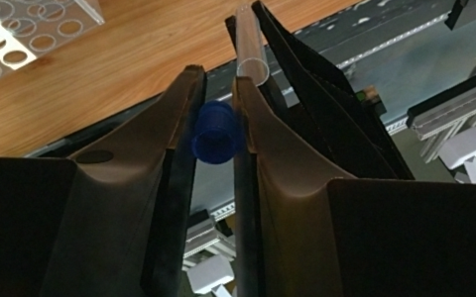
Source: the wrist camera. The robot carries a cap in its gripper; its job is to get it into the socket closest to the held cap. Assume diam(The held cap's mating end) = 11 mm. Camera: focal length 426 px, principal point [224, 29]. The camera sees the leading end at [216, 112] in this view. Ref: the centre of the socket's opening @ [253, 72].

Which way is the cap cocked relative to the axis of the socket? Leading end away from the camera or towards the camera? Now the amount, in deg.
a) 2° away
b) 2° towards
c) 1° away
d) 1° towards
b
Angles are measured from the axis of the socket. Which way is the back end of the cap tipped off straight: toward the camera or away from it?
The back end is tipped away from the camera.
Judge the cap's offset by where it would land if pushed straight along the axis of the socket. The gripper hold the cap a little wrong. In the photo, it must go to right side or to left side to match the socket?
Right side
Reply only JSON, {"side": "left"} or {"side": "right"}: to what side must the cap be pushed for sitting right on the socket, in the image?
{"side": "right"}
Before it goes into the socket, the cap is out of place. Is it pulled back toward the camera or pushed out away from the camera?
Pulled back
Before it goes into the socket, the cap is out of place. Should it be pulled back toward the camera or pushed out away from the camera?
Pushed out
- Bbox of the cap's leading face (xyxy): [199, 97, 234, 126]
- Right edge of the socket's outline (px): [268, 71]
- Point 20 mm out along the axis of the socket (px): [256, 98]
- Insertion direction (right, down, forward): [0.01, -0.35, 0.94]
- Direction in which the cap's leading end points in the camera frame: [0.02, -0.39, 0.92]
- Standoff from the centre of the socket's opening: 30.3 mm
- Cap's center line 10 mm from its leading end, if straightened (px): [215, 130]
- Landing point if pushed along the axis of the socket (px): [218, 70]
